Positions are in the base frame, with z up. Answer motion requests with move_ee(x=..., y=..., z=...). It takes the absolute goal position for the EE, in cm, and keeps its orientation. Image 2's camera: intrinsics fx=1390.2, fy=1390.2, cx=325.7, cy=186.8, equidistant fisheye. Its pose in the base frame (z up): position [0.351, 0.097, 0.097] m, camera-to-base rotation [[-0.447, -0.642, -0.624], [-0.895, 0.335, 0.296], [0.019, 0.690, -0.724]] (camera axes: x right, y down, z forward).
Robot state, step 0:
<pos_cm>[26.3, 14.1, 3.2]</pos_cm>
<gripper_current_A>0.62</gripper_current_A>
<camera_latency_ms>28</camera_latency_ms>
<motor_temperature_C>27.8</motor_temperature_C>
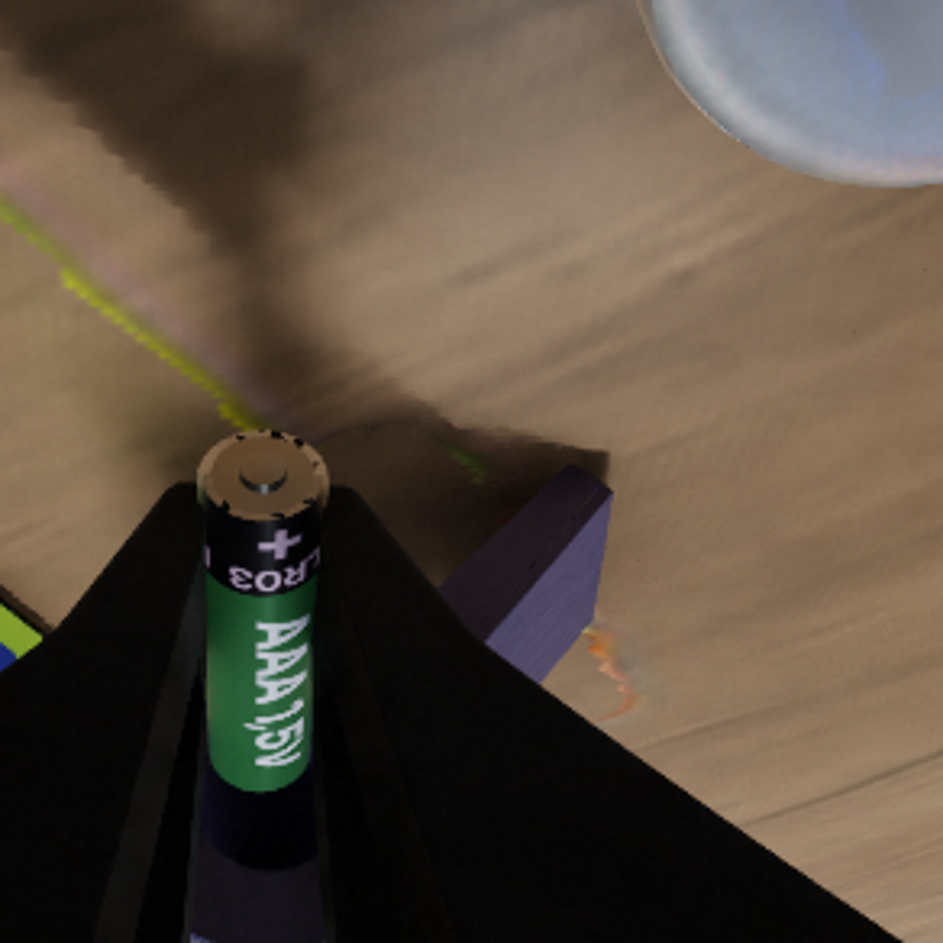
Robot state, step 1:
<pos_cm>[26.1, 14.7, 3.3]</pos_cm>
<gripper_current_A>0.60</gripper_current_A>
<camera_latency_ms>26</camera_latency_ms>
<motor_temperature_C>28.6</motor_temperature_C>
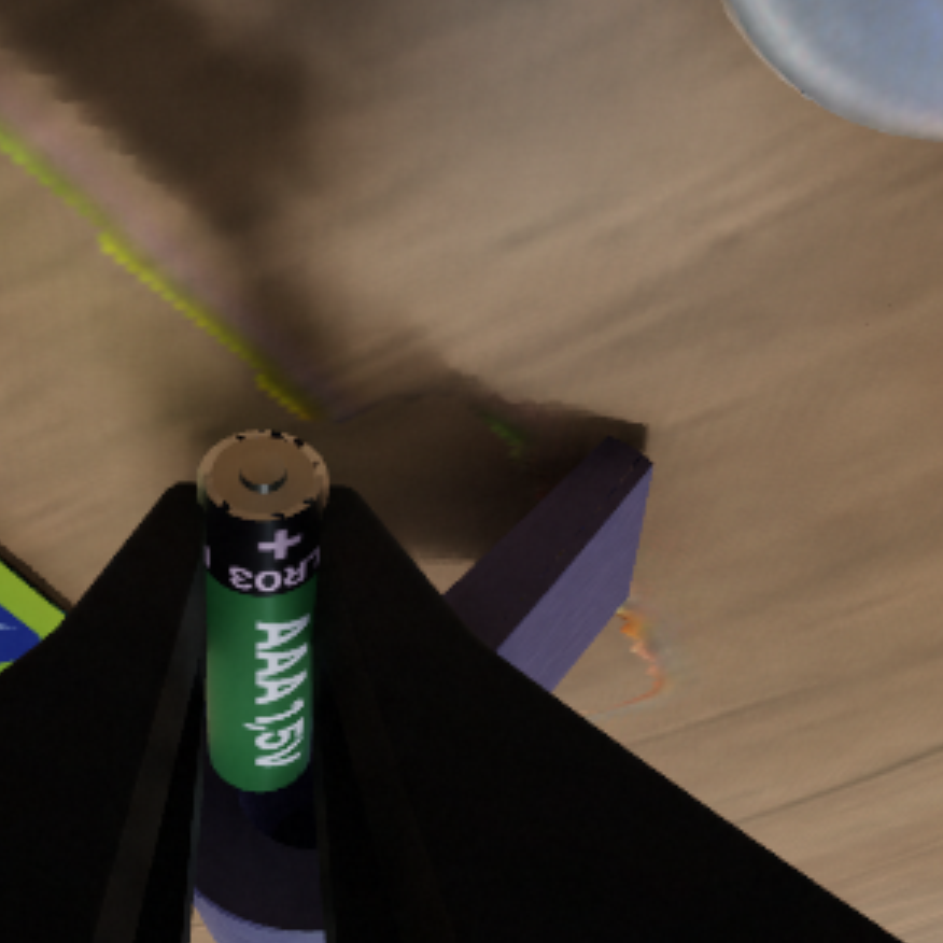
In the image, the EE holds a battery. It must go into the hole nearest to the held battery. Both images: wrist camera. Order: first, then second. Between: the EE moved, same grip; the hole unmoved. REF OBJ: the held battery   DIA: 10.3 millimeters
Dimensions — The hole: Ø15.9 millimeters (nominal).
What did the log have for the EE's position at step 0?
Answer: [26.3, 14.1, 3.2]
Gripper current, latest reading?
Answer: 0.60 A
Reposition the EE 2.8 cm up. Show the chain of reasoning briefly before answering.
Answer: Now at [26.1, 14.7, 3.3]
Move by [0.0, 0.0, 2.8]
x: 26.1 + 0.0 = 26.1
y: 14.7 + 0.0 = 14.7
z: 3.3 + 2.8 = 6.1
=> move_ee(x=26.1, y=14.7, z=6.1)
